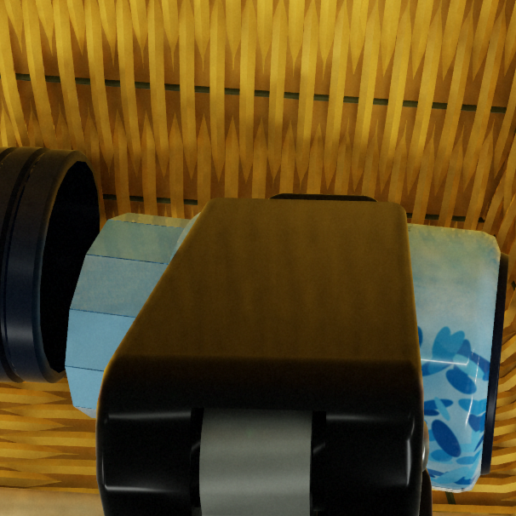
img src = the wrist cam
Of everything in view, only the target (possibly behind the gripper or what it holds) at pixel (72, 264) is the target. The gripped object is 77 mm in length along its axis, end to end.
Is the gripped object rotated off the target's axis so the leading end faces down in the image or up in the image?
up

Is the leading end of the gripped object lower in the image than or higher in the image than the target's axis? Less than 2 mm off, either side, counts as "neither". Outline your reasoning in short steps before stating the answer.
Leading end at (110, 312), target at (72, 264)
Gap along the axis ≈ 7.9 mm
Pushed straight in, it lands at (70, 310)
Its miss has a component of 46.0 px down in the image
Scale that way ≈ 5.18 px/mm
Offset = 46.0 / 5.18 = 8.9 mm
=> lower

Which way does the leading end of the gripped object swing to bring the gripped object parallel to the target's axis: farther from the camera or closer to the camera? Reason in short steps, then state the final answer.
If it were straight, the gripped object would be seen about 77° from end-on
It's seen about 69° from end-on
Its rear end leans 77 - 69 = 8° closer to the camera, so its leading end points farther from the camera
=> closer

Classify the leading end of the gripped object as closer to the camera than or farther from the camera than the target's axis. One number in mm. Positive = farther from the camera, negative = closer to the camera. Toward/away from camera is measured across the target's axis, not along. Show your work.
Leading end at (110, 312), target at (72, 264)
Gap along the axis ≈ 7.9 mm
Pushed straight in, it lands at (70, 310)
Its miss has a component of 2.7 px farther from the camera
Scale that way ≈ 1.34 px/mm
Offset = 2.7 / 1.34 = 2.0 mm
=> +2.0

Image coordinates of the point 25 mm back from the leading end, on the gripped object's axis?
(232, 328)

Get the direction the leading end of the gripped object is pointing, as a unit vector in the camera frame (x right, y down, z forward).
[-0.99, -0.09, 0.14]

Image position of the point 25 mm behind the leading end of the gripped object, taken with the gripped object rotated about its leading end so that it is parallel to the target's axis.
(236, 318)
